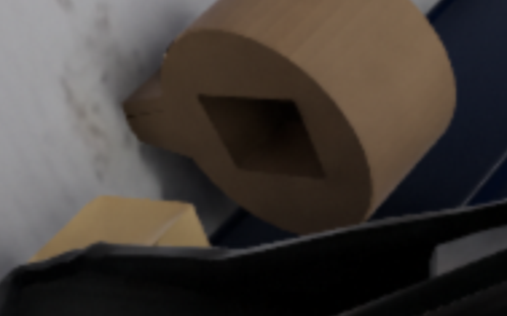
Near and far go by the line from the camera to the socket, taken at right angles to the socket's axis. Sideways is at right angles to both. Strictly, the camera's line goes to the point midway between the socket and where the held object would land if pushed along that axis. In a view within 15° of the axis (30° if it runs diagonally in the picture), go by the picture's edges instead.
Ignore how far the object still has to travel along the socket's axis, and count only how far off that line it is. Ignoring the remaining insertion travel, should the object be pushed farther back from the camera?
Yes.
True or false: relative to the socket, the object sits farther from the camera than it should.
False
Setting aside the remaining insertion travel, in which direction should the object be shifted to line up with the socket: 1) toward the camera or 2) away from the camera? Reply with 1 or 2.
2
